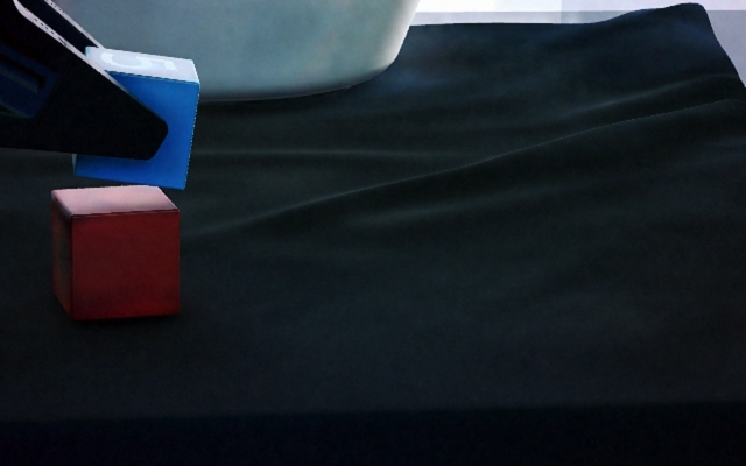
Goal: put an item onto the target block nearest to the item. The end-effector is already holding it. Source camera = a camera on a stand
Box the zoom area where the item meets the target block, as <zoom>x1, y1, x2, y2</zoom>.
<zoom>20, 0, 280, 260</zoom>
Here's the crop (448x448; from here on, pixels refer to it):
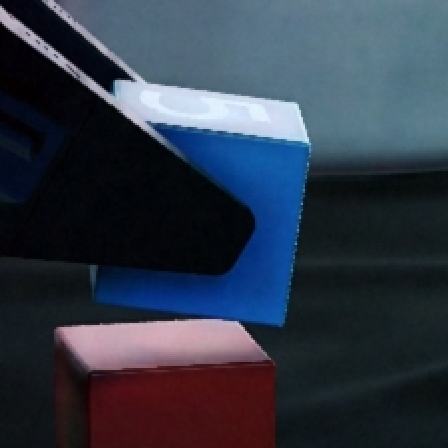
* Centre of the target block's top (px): (163, 343)
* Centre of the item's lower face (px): (184, 293)
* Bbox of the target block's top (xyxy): [52, 315, 277, 371]
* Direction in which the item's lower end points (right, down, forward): [-0.16, 0.95, 0.25]
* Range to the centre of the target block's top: 75.8 cm
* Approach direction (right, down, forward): [-0.02, 0.97, 0.26]
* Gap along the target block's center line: 0.90 cm
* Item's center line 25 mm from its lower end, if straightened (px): (184, 138)
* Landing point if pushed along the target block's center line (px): (184, 348)
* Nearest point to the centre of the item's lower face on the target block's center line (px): (163, 288)
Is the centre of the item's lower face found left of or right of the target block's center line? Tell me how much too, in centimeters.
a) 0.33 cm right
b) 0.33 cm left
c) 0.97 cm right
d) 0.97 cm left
a
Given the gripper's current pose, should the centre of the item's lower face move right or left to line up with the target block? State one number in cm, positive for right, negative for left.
-0.33
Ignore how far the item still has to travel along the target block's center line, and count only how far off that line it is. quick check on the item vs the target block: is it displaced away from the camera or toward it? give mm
toward the camera, 3.4 mm
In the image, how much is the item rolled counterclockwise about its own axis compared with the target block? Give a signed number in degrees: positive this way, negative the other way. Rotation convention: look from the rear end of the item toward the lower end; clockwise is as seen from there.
-9
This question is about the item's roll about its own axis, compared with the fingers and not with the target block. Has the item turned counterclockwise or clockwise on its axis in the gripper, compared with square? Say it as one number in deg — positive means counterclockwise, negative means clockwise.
-2
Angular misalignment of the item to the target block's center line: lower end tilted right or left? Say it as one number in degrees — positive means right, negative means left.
-8
